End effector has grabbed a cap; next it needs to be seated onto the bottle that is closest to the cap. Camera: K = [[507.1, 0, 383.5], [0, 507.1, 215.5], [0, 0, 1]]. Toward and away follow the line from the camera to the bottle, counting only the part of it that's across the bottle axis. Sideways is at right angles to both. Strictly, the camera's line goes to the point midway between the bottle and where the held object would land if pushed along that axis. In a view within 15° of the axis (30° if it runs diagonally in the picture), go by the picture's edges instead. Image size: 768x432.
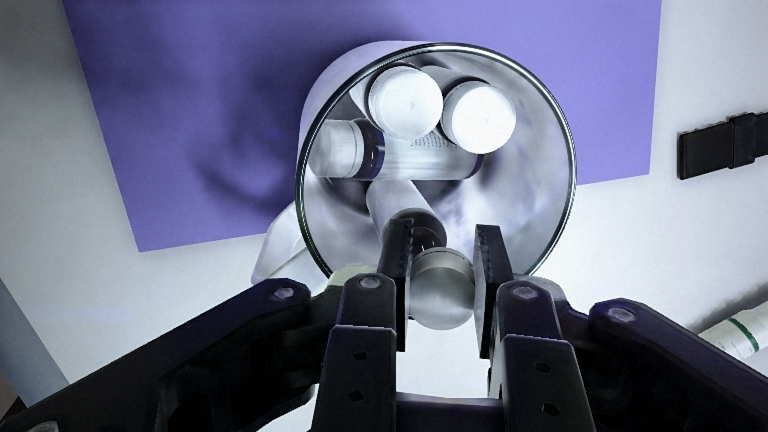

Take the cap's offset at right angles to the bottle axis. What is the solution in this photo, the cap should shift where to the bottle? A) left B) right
A

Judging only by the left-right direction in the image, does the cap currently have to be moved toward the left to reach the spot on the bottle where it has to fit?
Yes

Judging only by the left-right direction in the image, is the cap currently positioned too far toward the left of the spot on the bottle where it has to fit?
No

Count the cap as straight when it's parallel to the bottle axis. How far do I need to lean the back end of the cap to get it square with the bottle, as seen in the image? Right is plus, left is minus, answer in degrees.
13°

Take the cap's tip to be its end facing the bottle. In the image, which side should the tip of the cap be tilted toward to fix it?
Left

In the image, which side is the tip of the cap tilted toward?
Right
